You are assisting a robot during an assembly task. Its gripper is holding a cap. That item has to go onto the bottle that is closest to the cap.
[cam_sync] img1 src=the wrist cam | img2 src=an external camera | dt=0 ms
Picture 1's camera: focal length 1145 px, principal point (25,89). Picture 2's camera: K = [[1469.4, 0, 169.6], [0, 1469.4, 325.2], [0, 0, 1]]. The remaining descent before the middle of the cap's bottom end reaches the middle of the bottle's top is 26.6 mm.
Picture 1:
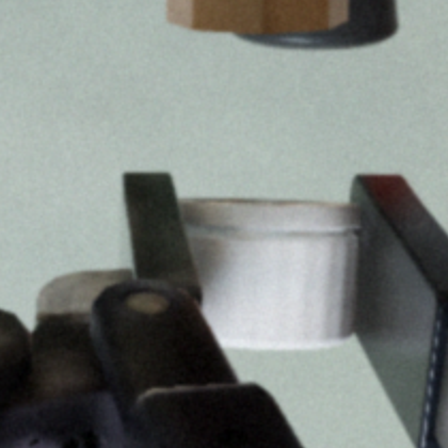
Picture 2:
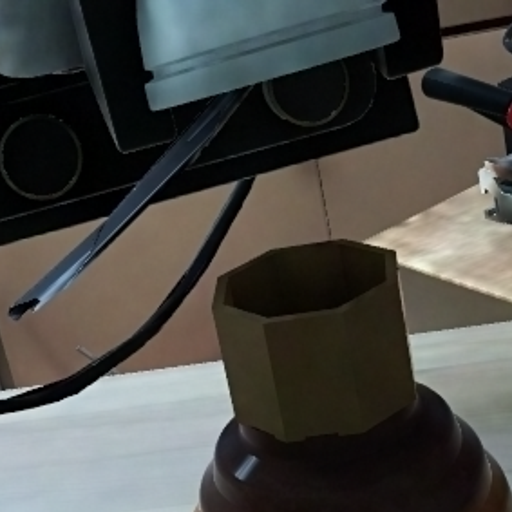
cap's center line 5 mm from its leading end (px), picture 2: (263,33)
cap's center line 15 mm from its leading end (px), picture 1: (254,305)
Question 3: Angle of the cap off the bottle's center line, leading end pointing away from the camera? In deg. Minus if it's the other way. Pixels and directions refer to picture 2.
-14
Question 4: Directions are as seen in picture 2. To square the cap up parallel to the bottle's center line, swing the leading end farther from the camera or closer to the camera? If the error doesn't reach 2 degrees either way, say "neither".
farther
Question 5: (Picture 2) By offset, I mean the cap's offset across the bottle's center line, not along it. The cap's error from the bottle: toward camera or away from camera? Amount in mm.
Toward camera, 1.7 mm.
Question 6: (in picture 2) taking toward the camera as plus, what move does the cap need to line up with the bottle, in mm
-1.7 mm
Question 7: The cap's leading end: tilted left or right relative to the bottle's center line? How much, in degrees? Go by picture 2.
right, 5 degrees
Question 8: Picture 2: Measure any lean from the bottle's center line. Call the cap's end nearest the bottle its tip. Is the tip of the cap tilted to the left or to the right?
The tip is tilted to the right.
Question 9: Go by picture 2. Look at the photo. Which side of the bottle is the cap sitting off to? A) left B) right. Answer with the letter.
B
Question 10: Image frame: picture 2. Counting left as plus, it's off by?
-0.8 mm
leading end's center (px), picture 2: (274,76)
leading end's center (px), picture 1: (255,201)
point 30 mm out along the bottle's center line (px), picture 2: (262,45)
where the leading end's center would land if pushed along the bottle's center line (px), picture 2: (312,283)
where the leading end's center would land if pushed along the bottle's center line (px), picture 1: (257,19)
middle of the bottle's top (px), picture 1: (256,21)
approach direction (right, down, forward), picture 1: [-0.03, -0.98, -0.19]
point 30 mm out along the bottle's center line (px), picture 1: (253,227)
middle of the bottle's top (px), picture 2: (305,279)
